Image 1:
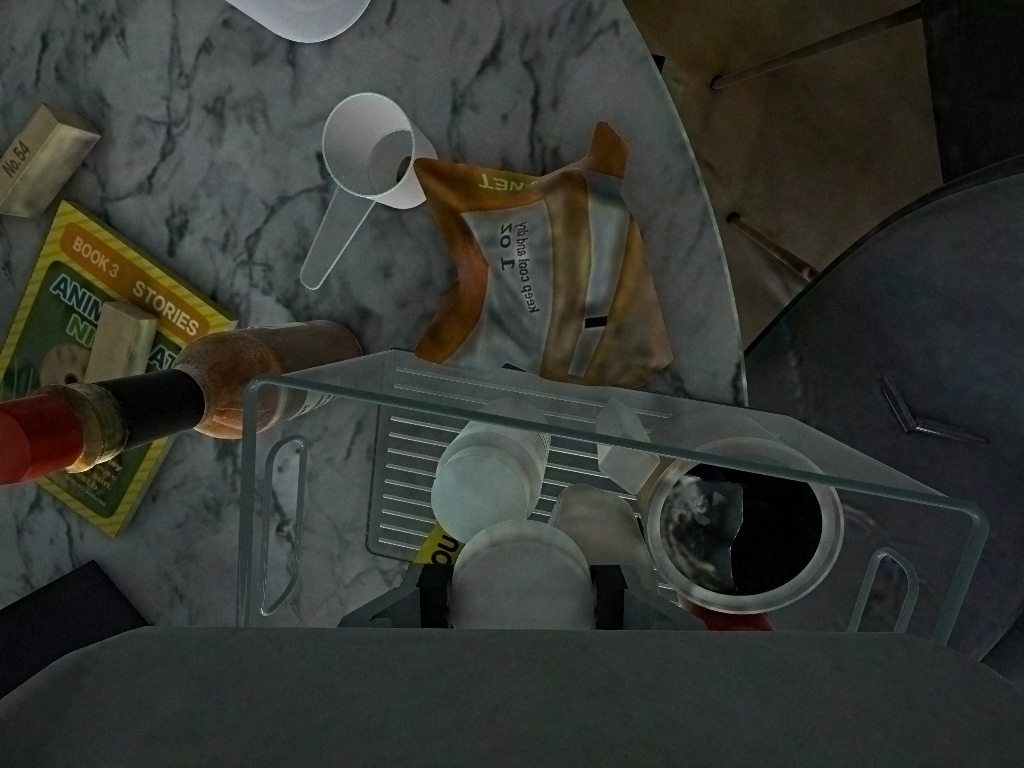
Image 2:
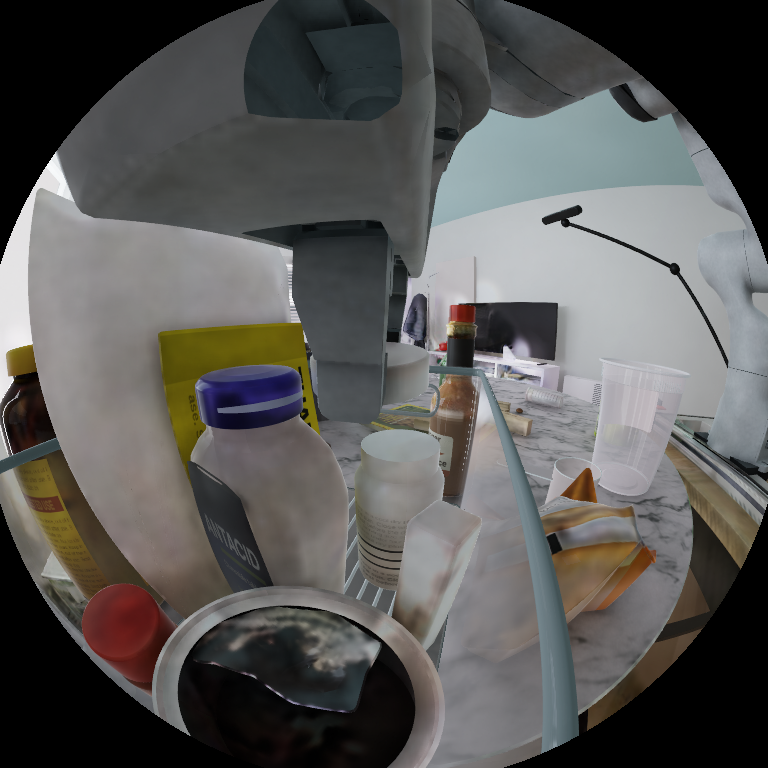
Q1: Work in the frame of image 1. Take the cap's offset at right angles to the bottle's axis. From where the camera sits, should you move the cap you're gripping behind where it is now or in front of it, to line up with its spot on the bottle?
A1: In front
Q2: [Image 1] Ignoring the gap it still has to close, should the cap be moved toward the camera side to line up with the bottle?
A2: Yes
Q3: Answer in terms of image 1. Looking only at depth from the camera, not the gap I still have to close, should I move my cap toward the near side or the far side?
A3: Toward the near side.
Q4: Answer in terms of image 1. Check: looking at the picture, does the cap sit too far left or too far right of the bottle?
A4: Too far right
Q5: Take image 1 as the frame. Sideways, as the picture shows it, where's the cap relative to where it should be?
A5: Too far right
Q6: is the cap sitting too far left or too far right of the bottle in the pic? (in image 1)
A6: too far right
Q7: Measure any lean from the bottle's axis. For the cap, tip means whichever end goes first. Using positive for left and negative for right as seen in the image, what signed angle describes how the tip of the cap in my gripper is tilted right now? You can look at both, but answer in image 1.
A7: 7°
